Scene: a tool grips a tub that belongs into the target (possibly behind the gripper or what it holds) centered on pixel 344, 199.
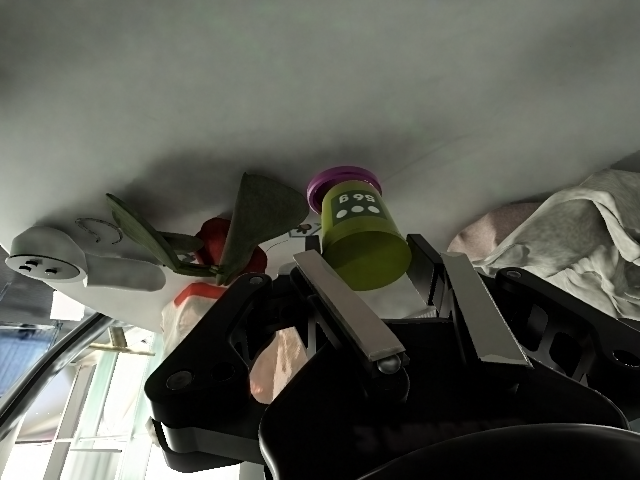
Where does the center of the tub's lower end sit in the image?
[351, 204]
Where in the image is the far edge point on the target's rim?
[346, 217]
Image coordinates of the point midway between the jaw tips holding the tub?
[361, 248]
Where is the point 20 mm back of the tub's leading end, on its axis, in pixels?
[355, 225]
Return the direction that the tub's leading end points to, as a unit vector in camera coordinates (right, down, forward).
[-0.04, -0.70, 0.71]
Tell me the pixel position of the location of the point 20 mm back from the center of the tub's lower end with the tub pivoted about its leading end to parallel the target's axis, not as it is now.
[354, 231]
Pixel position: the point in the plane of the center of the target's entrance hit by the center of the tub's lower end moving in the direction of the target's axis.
[349, 188]
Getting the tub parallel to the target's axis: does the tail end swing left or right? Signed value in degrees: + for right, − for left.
-3
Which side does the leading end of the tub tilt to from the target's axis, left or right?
Left
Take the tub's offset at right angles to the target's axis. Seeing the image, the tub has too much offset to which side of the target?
The right
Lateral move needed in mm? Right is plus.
-4 mm
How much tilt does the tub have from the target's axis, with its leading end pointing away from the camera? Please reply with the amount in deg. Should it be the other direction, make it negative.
14
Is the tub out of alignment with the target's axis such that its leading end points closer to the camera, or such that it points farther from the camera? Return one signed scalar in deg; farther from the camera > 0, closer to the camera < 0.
14
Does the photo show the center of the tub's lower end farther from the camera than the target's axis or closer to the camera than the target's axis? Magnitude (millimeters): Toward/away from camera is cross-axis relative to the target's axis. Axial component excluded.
10 mm closer
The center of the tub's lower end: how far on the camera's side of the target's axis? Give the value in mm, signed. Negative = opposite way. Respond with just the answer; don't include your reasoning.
10
